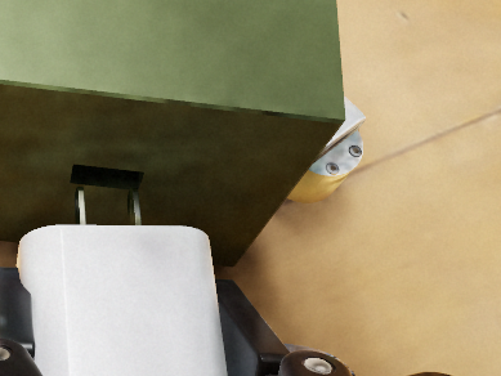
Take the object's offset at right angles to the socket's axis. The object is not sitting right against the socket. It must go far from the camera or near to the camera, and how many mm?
Near to the camera, by 3 mm.
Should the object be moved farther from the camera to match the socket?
No
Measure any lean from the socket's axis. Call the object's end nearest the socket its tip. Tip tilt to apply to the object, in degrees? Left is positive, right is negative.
-7°
